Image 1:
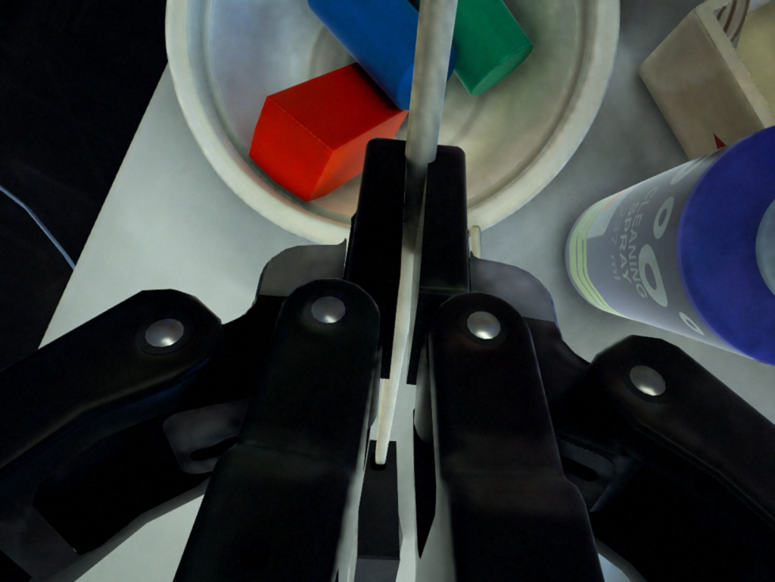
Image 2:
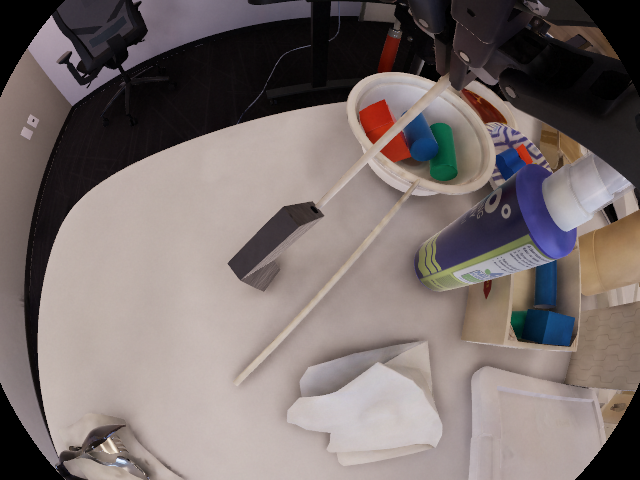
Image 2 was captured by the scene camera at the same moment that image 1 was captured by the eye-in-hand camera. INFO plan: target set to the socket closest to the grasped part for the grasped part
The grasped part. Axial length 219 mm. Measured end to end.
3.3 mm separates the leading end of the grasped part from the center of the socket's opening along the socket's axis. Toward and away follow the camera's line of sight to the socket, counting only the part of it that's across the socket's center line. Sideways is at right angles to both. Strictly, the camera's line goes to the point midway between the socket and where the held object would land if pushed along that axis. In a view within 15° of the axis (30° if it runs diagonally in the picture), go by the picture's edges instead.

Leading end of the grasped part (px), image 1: [380, 456]
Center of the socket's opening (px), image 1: [378, 461]
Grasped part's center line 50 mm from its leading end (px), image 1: [390, 376]
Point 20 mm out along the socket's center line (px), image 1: [384, 420]
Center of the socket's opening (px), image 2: [314, 209]
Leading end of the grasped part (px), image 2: [318, 206]
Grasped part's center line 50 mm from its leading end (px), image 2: [378, 145]
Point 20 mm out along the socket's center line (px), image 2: [339, 187]
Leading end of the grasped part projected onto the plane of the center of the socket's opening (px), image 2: [314, 210]
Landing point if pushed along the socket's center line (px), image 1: [379, 462]
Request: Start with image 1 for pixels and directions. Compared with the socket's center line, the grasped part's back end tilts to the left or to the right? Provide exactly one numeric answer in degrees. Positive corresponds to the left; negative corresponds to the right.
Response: +1
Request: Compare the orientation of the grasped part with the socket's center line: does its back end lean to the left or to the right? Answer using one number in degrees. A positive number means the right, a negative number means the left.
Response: -1
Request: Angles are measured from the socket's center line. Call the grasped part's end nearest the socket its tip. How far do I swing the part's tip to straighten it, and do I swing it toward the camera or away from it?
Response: 14°, toward the camera
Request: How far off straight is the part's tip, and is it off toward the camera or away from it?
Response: 14°, away from the camera
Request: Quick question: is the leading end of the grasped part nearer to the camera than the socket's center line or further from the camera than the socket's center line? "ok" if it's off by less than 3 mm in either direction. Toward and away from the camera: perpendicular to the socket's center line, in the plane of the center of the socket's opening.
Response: ok
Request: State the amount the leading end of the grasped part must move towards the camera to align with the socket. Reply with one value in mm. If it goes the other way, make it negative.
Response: -0.4
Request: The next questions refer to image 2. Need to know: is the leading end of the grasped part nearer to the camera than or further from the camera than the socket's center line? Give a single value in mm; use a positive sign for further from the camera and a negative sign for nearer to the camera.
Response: -0.5
